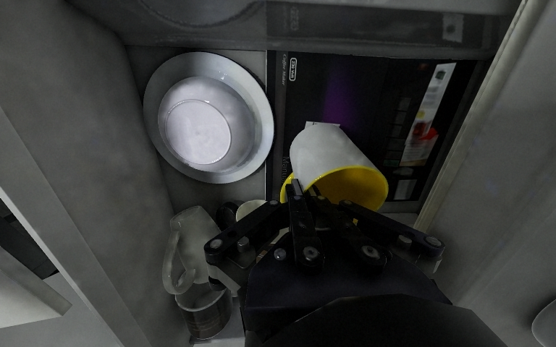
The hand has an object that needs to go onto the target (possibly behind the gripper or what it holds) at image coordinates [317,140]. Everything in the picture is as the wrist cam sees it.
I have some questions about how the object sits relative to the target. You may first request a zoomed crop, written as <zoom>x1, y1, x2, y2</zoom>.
<zoom>160, 0, 500, 340</zoom>
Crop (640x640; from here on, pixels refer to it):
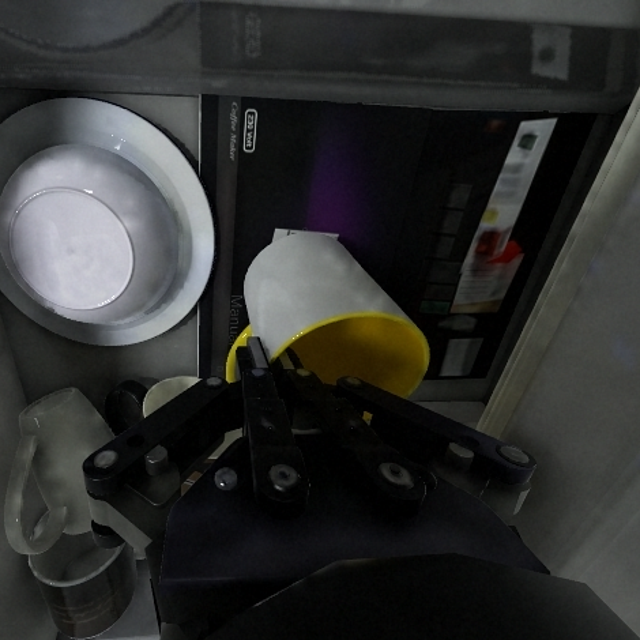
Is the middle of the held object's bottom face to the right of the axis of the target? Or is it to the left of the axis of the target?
left
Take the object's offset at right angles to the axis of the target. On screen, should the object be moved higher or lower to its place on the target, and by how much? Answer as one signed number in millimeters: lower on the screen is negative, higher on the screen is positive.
+10.4 mm
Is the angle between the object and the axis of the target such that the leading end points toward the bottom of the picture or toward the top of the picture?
up
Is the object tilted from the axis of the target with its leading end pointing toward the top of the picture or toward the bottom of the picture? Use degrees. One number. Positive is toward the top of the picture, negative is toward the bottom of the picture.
12
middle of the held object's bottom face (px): (297, 284)
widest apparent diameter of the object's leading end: 112 px
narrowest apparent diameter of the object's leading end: 91 px
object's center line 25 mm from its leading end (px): (306, 302)
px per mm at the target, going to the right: 1.3
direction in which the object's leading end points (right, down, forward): [-0.05, -0.60, 0.79]
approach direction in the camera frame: [-0.07, -0.42, 0.90]
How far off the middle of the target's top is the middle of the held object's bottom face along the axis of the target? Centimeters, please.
Can't tell exactly from this far: about 0.70 to 3.40 cm. A closer look would help.
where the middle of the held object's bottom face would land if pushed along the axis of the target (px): (291, 277)
